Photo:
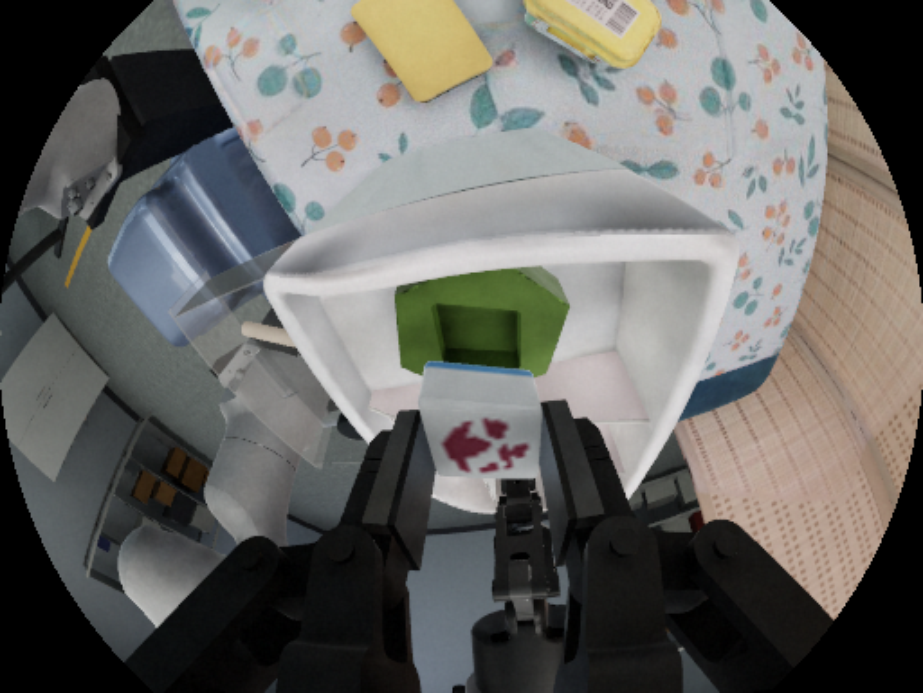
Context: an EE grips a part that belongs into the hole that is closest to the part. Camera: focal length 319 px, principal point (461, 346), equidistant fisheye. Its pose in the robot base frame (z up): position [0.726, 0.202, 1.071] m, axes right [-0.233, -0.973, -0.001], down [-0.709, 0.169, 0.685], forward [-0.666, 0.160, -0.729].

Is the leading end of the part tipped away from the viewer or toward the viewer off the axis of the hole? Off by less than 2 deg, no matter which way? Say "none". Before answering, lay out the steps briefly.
If it were straight, the part would be seen about 53° from end-on
It's seen about 41° from end-on
Its back end leans 53 - 41 = 12° toward the viewer, so its leading end points away from the viewer
Final answer: away
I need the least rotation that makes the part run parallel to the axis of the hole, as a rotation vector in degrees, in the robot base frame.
[-2, -12, 0]
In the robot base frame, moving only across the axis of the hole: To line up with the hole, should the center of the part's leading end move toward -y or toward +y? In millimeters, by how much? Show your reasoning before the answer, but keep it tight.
Move to the right ≈ 0.1 mm, along [-0.15, -0.99, 0.00]
Move away from the viewer ≈ 3.2 mm, along [-0.99, 0.15, 0.00]
y: 0.1 × -0.99 + 3.2 × 0.15 = 0.4 mm
Final answer: +y, 0.4 mm
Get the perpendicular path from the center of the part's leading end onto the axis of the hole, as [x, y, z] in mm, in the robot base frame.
[-3.2, 0.4, 0.0]
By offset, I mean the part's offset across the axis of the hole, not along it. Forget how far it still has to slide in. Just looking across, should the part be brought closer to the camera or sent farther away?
farther away
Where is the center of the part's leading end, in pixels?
(483, 402)
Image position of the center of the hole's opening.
(479, 339)
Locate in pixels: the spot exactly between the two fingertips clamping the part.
(484, 447)
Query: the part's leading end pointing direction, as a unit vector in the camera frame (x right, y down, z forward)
[0.02, -0.52, 0.86]
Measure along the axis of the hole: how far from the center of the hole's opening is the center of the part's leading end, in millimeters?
32.3 mm
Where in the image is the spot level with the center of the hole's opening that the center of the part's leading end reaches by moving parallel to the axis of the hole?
(479, 333)
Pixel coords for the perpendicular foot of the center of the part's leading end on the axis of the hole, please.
(483, 408)
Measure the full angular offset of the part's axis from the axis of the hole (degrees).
12 deg
